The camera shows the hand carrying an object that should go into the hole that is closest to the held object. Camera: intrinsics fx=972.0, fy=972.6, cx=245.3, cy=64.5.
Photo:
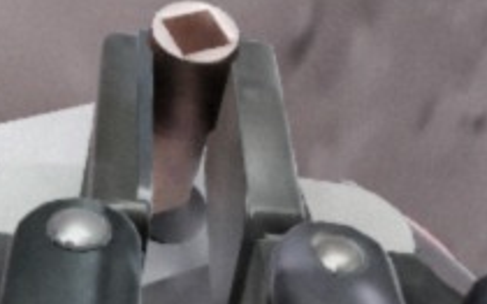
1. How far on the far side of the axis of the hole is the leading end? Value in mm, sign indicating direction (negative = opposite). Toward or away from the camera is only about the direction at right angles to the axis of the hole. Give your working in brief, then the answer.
Leading end at [162, 194], hole at [166, 207]
Gap along the axis ≈ 7.2 mm
Pushed straight in, it lands at [152, 218]
Its miss has a component of 15.6 px closer to the camera
Scale that way ≈ 5.46 px/mm
Offset = 15.6 / 5.46 = 2.9 mm
Final answer: -2.9

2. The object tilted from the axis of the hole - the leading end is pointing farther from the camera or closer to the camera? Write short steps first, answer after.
Leading end at [162, 194]
30 mm back along its center line: [191, 53]
If it were straight, that would be at [210, 71]
The difference has a component of 10.7 px farther from the camera
At about 5.84 px/mm, that's 10.7 / 5.84 = 1.8 mm
Its rear end leans asin(1.8 / 30) = 3° that way, so its leading end points closer to the camera
Final answer: closer

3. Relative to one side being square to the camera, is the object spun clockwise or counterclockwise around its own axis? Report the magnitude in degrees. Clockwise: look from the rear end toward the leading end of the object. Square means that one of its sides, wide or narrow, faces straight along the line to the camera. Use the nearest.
34° counterclockwise

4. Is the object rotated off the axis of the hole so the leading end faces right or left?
right
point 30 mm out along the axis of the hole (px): [213, 93]
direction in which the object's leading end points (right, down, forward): [-0.19, 0.70, 0.69]
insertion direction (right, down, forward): [-0.27, 0.62, 0.74]
